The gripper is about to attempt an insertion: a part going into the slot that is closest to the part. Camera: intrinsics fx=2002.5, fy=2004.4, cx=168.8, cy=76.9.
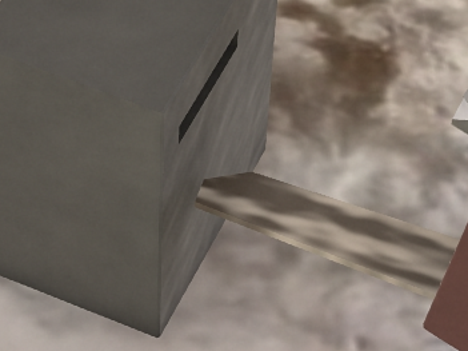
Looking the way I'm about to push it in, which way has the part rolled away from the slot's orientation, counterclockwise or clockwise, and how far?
Clockwise, 28°.

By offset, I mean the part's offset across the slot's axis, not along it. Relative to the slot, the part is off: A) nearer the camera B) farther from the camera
B

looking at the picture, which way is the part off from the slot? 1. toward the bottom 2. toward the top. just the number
1

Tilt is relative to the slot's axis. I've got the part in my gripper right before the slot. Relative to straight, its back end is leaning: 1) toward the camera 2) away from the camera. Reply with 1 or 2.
1
